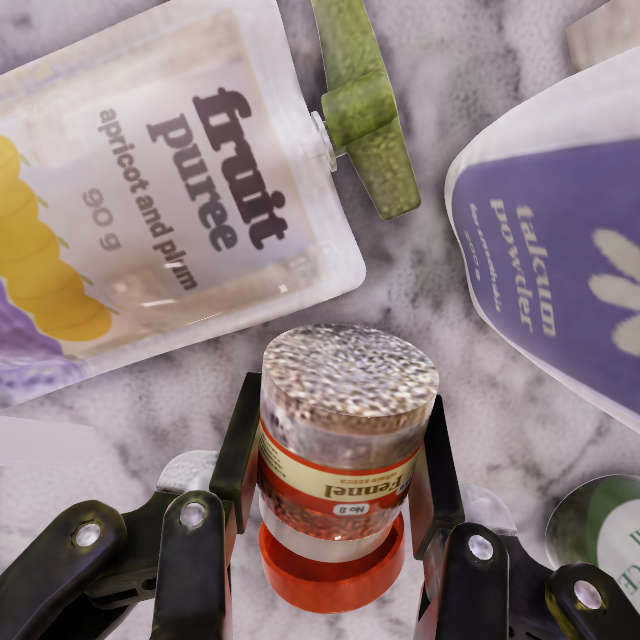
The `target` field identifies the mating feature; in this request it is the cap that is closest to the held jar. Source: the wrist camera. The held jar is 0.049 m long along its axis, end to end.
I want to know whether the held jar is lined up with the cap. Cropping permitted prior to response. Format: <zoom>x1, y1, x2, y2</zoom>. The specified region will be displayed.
<zoom>160, 250, 530, 620</zoom>
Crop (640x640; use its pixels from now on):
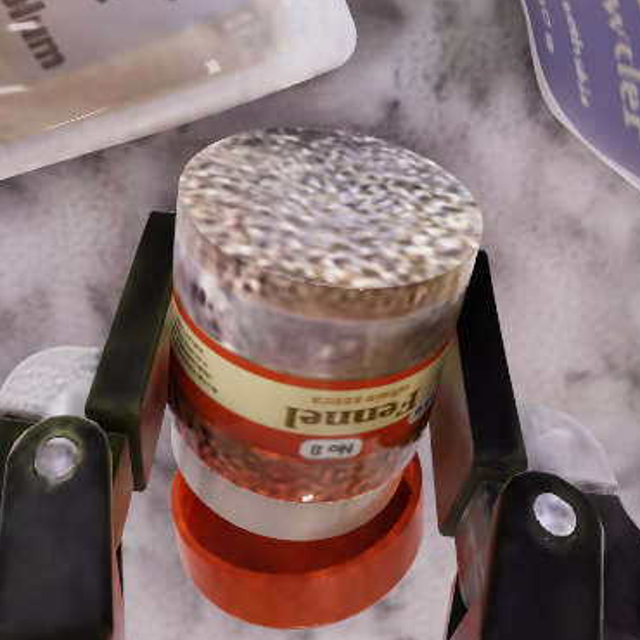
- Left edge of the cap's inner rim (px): x=177, y=490

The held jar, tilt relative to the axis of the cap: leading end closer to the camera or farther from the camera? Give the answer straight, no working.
Farther

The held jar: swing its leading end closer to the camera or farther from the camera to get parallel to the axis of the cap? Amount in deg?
11° closer
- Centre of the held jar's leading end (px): x=288, y=430
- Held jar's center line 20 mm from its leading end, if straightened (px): x=274, y=328

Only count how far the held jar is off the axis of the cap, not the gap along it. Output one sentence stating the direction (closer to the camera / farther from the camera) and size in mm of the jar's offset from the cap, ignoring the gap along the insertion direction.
The jar is 0.7 mm farther from the camera.

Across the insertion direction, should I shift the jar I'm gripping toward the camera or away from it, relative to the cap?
I should shift it toward the camera.
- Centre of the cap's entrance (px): x=294, y=472
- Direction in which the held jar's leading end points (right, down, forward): [-0.12, 0.90, 0.43]
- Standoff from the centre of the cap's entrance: 8.3 mm

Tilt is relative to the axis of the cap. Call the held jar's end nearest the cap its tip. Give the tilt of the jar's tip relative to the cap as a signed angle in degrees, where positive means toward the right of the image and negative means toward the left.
-13°

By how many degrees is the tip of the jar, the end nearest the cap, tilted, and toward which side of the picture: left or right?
13° to the left
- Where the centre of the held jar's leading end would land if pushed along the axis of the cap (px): x=294, y=469
